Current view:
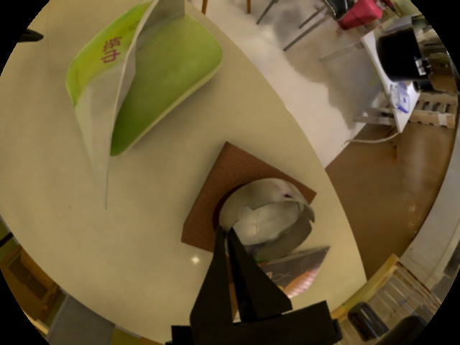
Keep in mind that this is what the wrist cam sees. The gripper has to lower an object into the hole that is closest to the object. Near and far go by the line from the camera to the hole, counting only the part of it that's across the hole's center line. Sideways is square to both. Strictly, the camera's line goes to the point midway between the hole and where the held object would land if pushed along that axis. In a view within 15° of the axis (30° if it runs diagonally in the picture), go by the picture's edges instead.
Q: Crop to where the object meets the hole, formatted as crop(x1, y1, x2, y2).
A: crop(180, 140, 330, 290)
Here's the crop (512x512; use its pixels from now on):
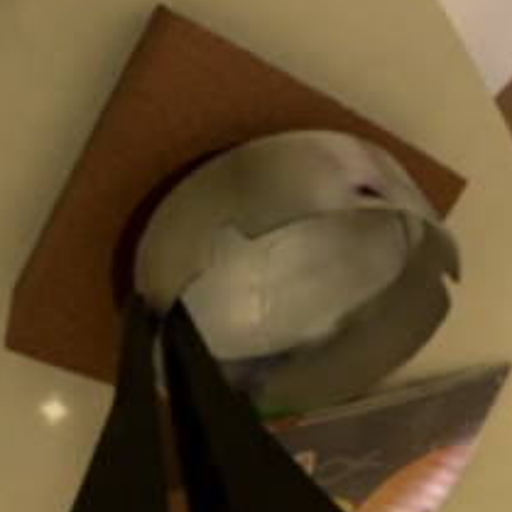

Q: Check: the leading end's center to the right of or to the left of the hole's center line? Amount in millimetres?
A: right, 10.7 mm

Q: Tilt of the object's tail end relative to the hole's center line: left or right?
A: left

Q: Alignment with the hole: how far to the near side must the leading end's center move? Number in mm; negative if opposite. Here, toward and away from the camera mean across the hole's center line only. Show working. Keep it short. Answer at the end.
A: Leading end at (279, 252), hole at (248, 272)
Gap along the axis ≈ 9.8 mm
Pushed straight in, it lands at (269, 236)
Its miss has a component of 20.7 px to the near side
Scale that way ≈ 2.76 px/mm
Offset = 20.7 / 2.76 = 7.5 mm
=> -7.5

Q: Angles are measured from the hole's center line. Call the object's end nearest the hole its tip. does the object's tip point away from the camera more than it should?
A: no

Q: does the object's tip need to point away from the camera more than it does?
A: yes

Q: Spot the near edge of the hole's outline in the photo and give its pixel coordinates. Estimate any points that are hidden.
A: (183, 163)

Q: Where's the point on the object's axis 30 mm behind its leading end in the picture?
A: (314, 334)

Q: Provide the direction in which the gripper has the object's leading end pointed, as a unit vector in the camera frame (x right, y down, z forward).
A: [-0.15, -0.49, 0.86]
